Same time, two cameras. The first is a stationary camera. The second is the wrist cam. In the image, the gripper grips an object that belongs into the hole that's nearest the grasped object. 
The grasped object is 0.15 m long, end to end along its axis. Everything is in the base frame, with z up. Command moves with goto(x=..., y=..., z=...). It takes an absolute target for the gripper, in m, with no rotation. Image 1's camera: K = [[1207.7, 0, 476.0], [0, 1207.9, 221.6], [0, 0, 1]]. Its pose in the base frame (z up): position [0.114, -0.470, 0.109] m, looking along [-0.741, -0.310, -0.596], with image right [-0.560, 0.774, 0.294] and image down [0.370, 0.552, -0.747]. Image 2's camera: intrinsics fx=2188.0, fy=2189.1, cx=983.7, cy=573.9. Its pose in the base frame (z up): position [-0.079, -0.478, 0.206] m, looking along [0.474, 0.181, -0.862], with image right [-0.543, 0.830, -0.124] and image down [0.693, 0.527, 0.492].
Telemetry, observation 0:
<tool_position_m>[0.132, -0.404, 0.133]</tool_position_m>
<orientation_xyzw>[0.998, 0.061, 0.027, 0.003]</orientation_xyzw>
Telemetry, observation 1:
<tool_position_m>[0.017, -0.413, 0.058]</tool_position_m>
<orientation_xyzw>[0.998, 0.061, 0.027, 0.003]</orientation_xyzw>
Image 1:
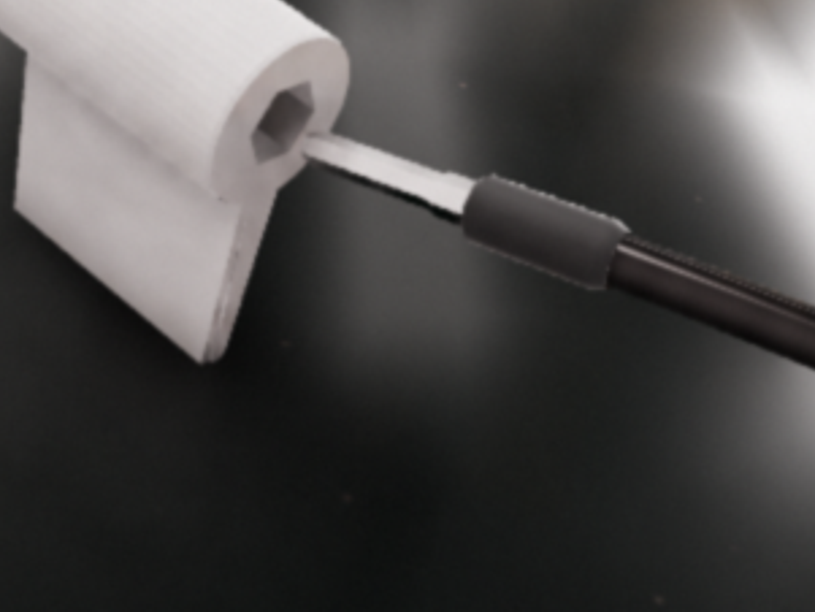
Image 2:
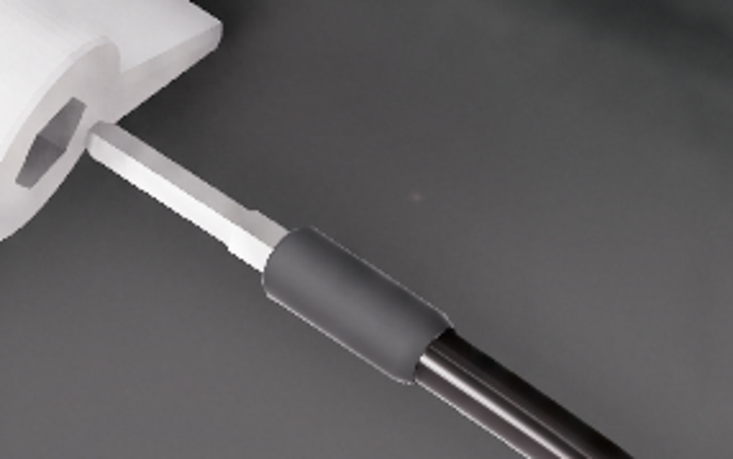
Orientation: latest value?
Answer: [0.998, 0.061, 0.027, 0.003]

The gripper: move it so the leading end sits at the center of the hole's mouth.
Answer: goto(x=0.019, y=-0.415, z=0.060)

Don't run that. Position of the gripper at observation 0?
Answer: [0.132, -0.404, 0.133]
